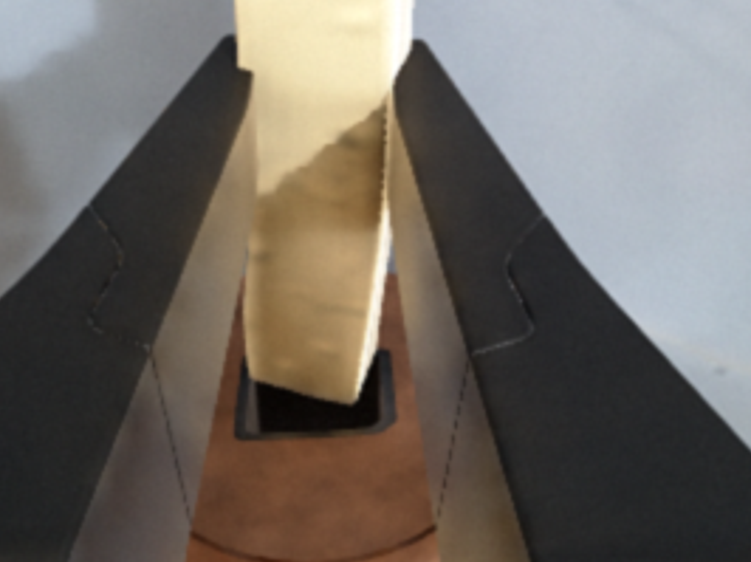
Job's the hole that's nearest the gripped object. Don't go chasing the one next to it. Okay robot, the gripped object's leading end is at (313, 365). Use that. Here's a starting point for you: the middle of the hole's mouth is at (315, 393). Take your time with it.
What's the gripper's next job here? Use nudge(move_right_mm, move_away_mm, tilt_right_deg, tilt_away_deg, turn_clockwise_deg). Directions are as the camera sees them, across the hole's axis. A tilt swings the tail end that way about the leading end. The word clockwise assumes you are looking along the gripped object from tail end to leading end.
nudge(0.0, -0.8, -1, 9, -20)
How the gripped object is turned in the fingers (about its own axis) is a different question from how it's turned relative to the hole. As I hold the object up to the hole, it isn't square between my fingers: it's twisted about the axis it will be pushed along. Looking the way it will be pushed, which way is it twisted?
Clockwise
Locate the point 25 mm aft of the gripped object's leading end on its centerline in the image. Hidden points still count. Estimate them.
(313, 255)
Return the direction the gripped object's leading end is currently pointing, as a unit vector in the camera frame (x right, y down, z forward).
[-0.03, 0.71, 0.70]
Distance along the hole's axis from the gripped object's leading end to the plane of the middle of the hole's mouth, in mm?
5.0 mm
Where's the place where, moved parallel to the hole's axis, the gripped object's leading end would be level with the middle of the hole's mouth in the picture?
(314, 388)
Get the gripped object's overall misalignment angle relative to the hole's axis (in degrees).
9 degrees
